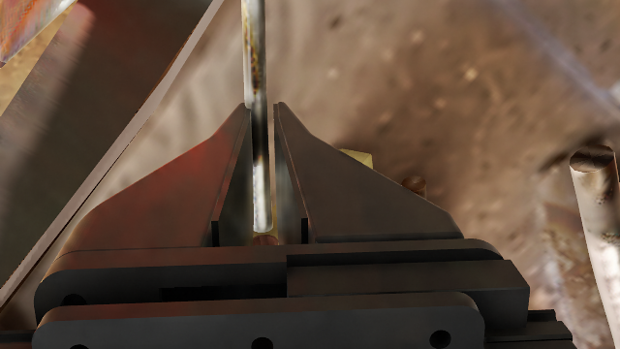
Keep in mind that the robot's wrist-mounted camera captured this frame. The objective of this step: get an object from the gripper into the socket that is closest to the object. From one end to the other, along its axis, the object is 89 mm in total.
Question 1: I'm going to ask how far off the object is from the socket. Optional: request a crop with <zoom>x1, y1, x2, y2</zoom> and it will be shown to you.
<zoom>180, 100, 340, 260</zoom>
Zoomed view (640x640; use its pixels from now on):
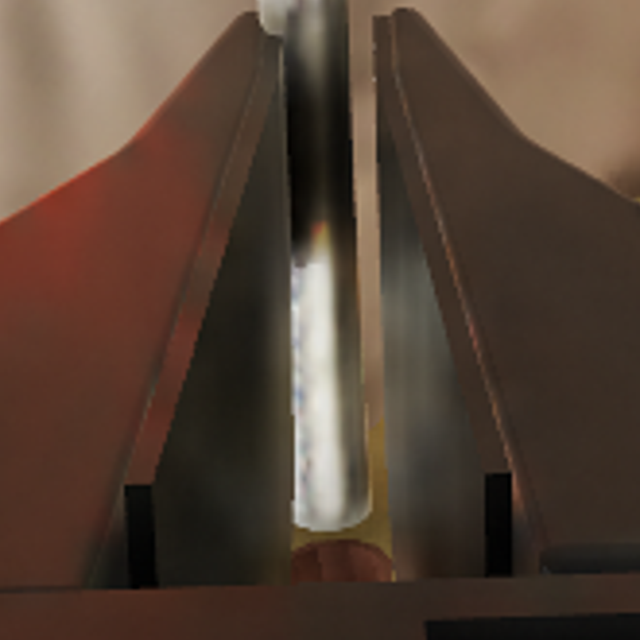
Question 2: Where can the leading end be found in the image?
(326, 507)
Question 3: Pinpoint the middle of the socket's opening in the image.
(331, 574)
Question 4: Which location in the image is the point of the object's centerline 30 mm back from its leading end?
(309, 73)
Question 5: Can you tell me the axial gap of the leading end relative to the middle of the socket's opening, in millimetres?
1.4 mm
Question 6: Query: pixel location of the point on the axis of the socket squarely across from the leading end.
(327, 556)
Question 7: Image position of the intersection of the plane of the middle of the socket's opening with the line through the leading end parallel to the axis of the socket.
(330, 525)
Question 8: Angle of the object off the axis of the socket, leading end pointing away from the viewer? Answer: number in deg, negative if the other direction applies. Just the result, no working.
-2.1
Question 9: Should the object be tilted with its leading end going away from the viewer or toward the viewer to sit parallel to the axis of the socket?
Away
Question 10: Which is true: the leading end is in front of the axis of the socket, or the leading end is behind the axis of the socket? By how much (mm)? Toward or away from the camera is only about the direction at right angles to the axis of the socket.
Behind, 5.1 mm
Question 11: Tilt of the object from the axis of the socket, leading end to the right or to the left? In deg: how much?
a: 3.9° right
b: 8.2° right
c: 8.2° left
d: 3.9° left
c
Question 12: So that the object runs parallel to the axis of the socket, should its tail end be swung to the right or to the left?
Left
